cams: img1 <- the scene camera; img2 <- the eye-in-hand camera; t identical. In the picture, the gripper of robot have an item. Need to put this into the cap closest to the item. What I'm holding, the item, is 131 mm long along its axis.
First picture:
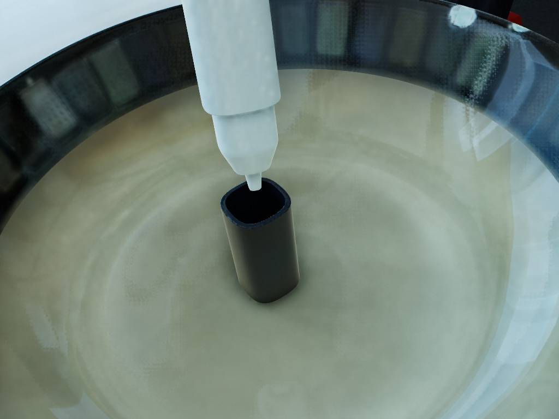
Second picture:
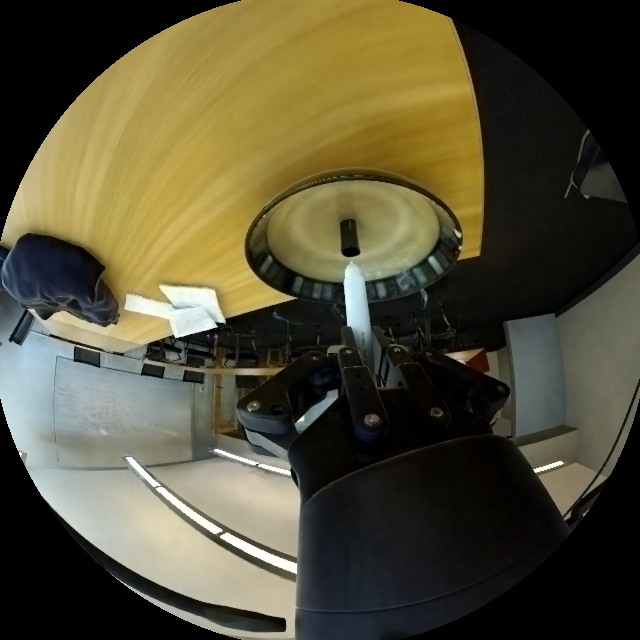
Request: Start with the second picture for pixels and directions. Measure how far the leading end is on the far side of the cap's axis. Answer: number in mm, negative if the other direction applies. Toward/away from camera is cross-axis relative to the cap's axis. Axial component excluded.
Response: 4.2

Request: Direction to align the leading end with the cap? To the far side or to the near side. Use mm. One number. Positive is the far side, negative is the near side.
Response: -4.2

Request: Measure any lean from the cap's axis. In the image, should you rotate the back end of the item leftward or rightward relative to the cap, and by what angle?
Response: Leftward, 2°

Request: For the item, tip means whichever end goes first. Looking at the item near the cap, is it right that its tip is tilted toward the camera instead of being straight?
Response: No

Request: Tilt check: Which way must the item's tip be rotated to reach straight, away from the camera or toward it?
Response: The tip must be rotated 12° toward the camera.
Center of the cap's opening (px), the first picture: (255, 201)
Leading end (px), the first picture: (255, 189)
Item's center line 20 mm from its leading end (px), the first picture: (244, 118)
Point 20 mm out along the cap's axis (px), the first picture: (245, 145)
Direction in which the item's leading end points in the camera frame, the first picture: [0.11, 0.83, 0.55]
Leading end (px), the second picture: (351, 261)
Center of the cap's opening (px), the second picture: (350, 252)
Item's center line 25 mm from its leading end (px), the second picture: (354, 282)
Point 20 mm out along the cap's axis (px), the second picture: (352, 270)
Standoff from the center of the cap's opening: 8.4 mm
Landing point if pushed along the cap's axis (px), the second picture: (350, 254)
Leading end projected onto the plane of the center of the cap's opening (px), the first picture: (259, 211)

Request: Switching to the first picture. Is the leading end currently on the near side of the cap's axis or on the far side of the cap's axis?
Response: Near side

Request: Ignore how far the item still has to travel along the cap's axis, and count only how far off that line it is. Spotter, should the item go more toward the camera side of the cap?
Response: No
